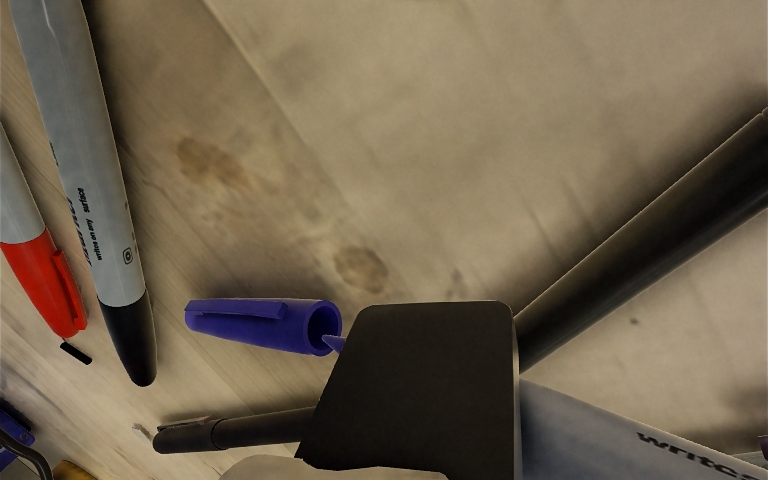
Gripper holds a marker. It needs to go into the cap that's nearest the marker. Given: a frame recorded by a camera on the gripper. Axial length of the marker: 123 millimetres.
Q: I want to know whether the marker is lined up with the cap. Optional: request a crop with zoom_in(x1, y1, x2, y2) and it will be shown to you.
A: zoom_in(150, 210, 360, 420)
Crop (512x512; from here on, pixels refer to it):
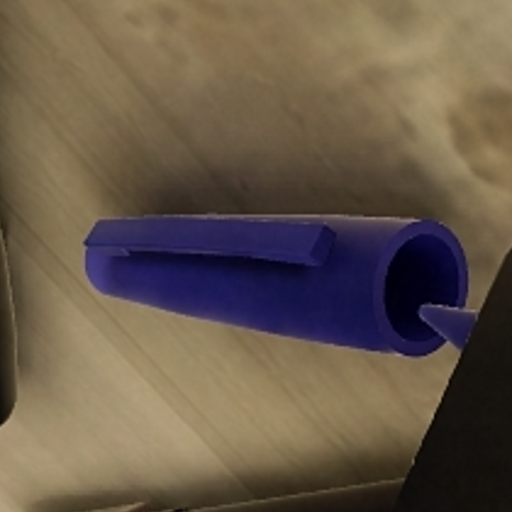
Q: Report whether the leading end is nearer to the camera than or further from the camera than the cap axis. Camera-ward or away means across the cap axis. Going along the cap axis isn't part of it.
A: Nearer
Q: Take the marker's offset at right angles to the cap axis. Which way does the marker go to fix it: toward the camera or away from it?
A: Away from the camera, 9.4 mm.
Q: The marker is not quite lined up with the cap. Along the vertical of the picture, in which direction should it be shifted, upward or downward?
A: Upward
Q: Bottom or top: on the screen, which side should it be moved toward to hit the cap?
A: top
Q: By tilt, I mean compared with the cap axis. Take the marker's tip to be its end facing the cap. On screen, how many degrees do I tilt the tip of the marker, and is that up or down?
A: 12°, down
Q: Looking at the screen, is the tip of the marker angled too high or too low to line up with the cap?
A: Too high
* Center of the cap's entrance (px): (423, 287)
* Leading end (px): (422, 310)
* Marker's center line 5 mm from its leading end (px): (467, 330)
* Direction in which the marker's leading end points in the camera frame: [-0.73, -0.13, 0.67]
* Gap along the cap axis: 9.3 mm
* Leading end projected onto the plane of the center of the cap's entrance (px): (338, 300)
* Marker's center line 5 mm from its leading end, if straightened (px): (473, 316)
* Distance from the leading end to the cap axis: 9.5 mm
